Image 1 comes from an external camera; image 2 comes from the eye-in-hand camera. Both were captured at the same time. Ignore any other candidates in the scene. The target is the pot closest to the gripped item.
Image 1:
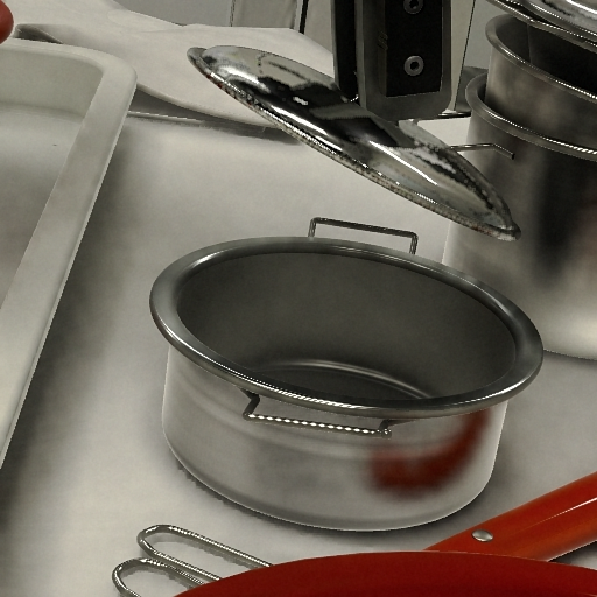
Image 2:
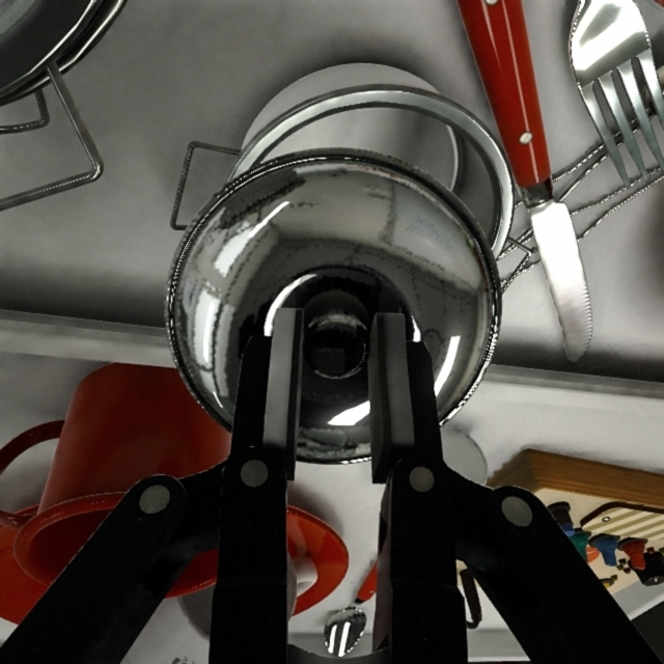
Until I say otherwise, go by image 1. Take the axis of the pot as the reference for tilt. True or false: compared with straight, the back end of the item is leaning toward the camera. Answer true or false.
false
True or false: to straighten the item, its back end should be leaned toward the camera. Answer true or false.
true
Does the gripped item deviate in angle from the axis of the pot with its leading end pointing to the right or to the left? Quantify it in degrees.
Left, 20°
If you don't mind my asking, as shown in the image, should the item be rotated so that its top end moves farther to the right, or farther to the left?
Its top end should move 20° farther to the left.
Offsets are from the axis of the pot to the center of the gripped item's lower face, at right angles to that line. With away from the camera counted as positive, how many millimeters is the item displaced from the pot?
14.1 mm
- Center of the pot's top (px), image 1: (348,312)
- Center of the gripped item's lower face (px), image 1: (352,147)
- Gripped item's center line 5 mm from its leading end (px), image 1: (362,130)
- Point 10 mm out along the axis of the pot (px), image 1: (354,276)
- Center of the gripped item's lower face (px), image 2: (334,321)
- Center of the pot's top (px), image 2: (367,238)
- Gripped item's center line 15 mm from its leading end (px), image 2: (336,342)
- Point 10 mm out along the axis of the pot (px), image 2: (371,256)
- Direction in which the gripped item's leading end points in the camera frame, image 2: [-0.03, -0.38, 0.92]
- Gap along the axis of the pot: 38.5 mm
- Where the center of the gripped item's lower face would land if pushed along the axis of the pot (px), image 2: (322,241)
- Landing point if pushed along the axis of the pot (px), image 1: (330,286)
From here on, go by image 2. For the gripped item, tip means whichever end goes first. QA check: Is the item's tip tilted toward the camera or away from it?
The tip is tilted 23° away from the camera.
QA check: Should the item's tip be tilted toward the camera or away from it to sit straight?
The tip should be tilted 23° toward the camera.
